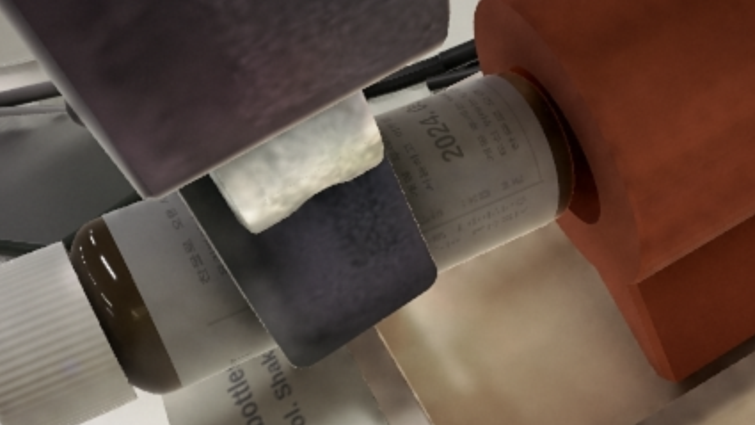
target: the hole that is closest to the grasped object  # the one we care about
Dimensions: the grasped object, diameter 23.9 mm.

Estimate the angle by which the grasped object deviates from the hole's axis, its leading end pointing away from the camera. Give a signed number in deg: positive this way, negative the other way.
11
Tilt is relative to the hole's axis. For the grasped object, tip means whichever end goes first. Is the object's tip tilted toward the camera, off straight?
No.
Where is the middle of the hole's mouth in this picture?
x=552, y=146
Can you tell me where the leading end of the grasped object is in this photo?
x=535, y=143
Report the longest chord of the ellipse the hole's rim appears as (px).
178 px
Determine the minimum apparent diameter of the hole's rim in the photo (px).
47 px
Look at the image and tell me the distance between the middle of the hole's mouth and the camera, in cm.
14.5 cm
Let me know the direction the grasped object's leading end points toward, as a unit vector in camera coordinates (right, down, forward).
[0.82, -0.39, 0.41]
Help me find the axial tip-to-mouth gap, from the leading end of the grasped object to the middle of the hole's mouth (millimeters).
2.5 mm
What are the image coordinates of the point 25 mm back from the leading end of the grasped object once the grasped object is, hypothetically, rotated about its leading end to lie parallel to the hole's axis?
x=388, y=221
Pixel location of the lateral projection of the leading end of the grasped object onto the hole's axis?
x=538, y=154
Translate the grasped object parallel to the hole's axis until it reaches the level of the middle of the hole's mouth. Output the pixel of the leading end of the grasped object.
x=549, y=135
